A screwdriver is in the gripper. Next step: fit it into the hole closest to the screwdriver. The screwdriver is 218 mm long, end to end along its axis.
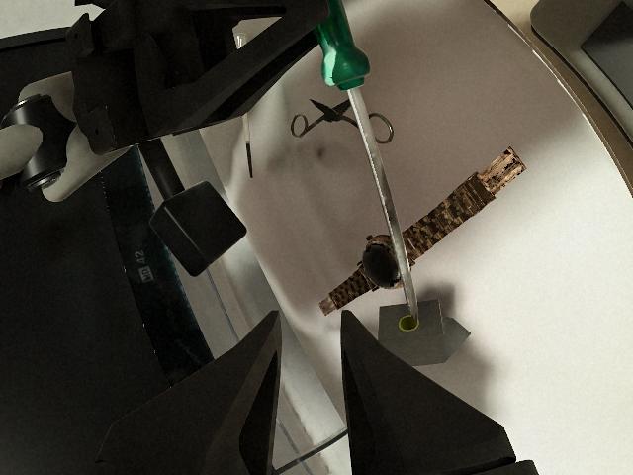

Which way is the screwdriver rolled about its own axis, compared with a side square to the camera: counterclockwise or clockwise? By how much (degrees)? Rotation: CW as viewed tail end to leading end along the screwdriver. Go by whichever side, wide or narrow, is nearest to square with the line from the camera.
Unclear from this view: probably between 5° clockwise and 26° counterclockwise. I'd look again from closer, or from another side.
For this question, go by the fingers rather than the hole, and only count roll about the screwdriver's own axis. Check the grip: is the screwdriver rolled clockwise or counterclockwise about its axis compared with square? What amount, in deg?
Hard to tell from this view: probably between 3° counterclockwise and 34° counterclockwise. A closer look or another angle would help.
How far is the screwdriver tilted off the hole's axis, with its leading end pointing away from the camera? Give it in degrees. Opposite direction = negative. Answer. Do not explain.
-10
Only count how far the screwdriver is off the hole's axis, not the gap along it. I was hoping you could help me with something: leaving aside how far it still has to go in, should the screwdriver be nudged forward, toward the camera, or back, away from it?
back
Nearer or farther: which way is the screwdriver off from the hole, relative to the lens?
Nearer
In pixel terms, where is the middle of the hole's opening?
(408, 322)
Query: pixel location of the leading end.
(416, 322)
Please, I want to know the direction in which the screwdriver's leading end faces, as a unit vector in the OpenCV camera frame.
[0.32, 0.88, 0.35]
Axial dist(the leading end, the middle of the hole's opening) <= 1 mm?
Yes
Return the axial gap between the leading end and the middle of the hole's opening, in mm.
1 mm
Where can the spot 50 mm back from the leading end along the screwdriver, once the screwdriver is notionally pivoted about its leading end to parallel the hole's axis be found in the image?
(404, 248)
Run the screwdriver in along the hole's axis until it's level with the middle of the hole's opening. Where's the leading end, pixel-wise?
(416, 323)
